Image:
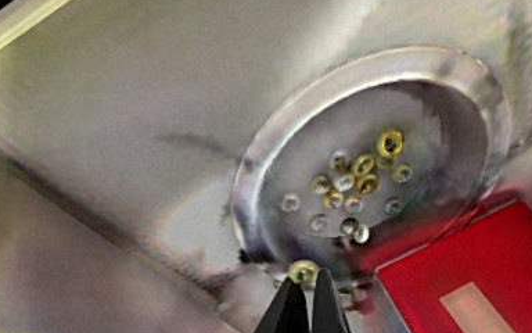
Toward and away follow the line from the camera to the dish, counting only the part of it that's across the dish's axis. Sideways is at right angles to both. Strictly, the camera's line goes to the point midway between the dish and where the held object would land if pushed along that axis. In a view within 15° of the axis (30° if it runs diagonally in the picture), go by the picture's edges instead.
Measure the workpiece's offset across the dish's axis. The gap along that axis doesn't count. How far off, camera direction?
12.4 mm too close to the camera.
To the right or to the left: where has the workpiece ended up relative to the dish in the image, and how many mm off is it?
To the left, 31.6 mm
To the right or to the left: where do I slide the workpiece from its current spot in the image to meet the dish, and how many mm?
To the right, 31.6 mm
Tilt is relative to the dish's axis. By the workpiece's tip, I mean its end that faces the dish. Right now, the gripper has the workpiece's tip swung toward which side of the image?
Right
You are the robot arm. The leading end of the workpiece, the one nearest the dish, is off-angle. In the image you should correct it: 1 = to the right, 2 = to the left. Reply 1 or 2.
2
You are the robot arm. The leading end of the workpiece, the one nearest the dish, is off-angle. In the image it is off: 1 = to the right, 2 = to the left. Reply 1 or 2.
1
